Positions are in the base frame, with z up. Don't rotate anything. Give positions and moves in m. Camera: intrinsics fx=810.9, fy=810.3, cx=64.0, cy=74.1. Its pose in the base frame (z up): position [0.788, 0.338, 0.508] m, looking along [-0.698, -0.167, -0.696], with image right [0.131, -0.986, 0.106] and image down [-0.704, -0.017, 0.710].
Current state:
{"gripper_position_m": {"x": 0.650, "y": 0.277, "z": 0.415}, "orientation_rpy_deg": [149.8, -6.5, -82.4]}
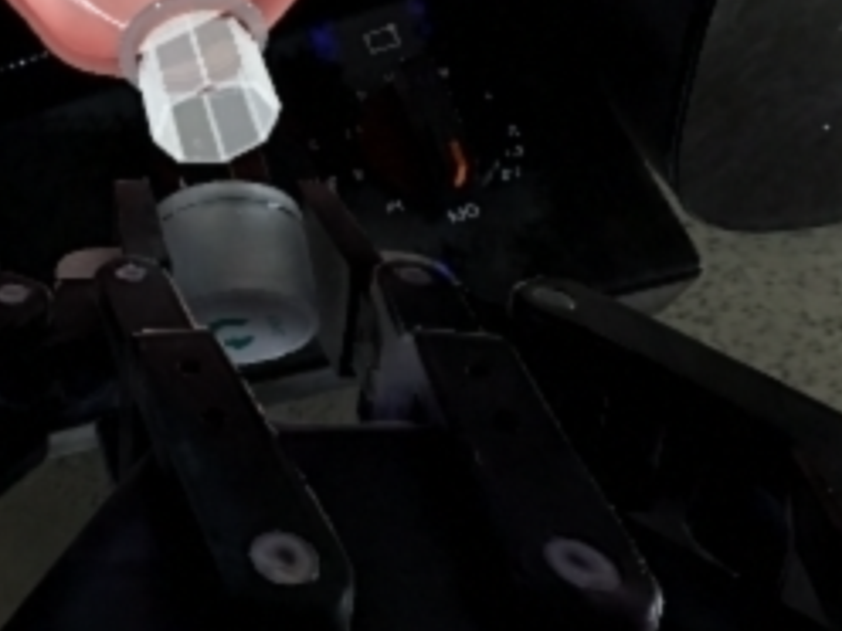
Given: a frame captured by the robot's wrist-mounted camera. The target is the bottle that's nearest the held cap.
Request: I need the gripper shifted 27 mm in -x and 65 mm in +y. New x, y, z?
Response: {"x": 0.623, "y": 0.342, "z": 0.415}
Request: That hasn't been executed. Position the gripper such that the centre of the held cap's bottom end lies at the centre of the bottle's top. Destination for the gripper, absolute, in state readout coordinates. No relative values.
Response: {"x": 0.665, "y": 0.279, "z": 0.401}
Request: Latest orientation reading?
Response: [149.8, -6.5, -82.4]
